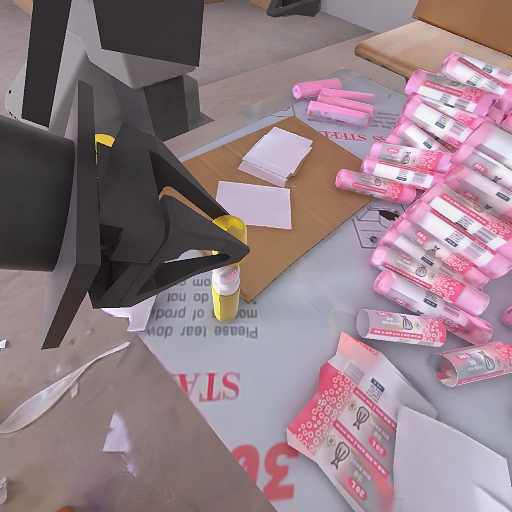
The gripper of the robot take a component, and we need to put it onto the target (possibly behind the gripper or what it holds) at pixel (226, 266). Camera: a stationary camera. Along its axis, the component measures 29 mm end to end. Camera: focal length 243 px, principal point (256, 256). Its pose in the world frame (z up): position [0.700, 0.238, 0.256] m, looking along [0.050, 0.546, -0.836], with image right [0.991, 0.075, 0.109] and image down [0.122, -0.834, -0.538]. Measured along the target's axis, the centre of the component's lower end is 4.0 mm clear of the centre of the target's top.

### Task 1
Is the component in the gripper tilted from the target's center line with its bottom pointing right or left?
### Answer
right

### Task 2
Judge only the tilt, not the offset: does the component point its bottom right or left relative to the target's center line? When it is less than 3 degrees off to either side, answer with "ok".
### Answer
right

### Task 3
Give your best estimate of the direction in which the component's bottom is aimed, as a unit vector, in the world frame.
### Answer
[0.07, 0.06, -1.00]

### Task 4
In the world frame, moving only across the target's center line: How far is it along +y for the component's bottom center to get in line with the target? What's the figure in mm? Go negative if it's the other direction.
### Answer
-11

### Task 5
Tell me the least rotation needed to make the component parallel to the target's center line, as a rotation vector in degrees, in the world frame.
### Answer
[-3, 4, 0]

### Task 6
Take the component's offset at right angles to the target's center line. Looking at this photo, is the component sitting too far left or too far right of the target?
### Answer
It's sitting too far right.

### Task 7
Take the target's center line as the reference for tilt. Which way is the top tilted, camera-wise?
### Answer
Toward the camera.

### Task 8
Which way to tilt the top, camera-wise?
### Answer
Away from the camera.

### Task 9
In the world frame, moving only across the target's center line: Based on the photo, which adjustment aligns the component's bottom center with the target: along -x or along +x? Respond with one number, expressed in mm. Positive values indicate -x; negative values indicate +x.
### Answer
1

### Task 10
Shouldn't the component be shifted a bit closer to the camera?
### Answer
Yes

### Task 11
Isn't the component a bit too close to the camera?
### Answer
No

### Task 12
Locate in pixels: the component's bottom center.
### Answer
(229, 251)

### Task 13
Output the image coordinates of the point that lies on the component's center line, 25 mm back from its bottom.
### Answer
(227, 232)

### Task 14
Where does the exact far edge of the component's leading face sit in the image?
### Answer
(230, 237)

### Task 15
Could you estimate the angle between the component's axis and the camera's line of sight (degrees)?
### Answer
31 degrees

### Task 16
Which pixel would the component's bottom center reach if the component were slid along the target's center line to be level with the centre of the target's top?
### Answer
(229, 254)

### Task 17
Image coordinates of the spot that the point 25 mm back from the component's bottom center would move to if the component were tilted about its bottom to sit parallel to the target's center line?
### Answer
(230, 231)
